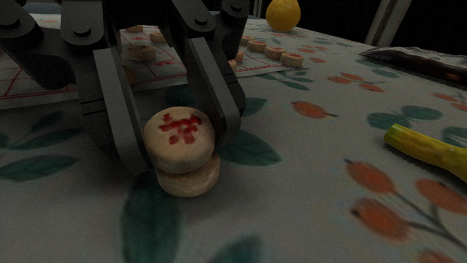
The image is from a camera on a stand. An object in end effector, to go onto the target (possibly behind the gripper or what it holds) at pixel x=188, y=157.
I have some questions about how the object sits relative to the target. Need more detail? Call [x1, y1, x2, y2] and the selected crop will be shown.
[100, 90, 240, 230]
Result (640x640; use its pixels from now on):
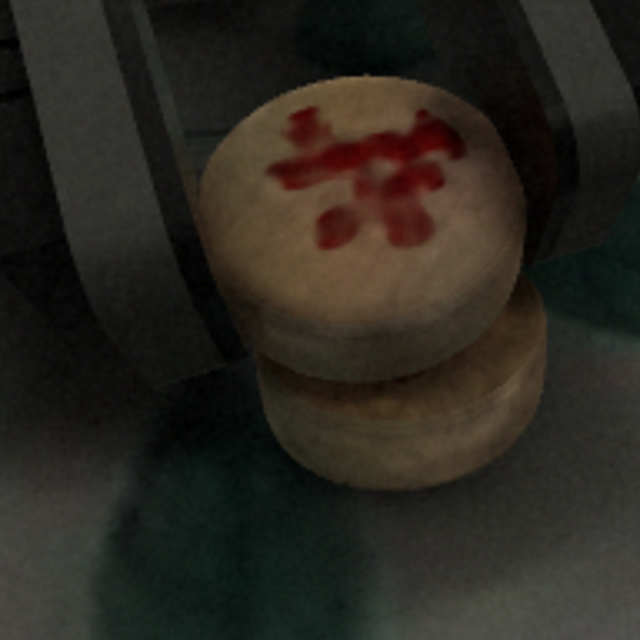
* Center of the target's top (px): (404, 310)
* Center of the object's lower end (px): (373, 253)
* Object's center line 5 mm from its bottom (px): (368, 218)
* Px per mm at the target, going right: 11.9
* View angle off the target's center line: 47.9 degrees
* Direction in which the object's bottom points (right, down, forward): [-0.12, 0.61, 0.78]
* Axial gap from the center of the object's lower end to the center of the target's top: 5 mm
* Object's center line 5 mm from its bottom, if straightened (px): (370, 205)
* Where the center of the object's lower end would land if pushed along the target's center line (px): (377, 299)
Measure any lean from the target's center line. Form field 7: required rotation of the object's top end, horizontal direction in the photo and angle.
Right, 1.6°
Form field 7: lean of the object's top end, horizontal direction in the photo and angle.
Left, 1.6°
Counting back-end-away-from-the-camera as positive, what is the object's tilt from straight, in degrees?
-17.2 degrees
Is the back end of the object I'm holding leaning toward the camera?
Yes.
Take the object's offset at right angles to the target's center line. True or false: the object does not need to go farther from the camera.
True
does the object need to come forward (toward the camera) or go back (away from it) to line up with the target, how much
forward, 2 mm
